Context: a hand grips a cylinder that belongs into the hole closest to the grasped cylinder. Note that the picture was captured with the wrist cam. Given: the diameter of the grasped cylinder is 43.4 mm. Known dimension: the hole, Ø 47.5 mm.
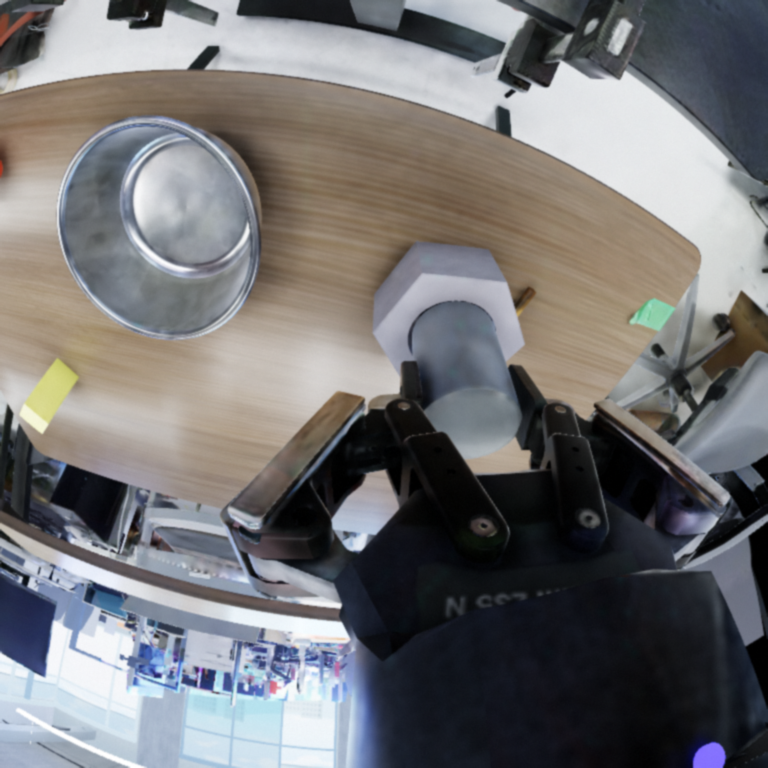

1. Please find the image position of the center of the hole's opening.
(452, 338)
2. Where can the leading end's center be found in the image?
(453, 336)
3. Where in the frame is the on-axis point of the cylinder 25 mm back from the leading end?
(459, 367)
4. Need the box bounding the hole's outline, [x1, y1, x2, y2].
[407, 300, 496, 372]
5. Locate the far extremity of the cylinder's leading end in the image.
(460, 367)
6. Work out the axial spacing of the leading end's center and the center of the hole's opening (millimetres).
1.8 mm
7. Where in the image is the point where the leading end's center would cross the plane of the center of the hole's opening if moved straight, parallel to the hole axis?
(452, 334)
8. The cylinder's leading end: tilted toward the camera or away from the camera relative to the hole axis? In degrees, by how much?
away, 1.5 deg
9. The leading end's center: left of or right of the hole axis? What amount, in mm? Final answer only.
right, 0.8 mm
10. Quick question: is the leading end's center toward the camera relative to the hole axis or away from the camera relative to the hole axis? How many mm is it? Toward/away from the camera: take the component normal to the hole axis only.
toward, 2.6 mm
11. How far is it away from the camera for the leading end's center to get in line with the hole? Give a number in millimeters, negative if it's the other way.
2.6
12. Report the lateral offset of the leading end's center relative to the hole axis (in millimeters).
2.7 mm
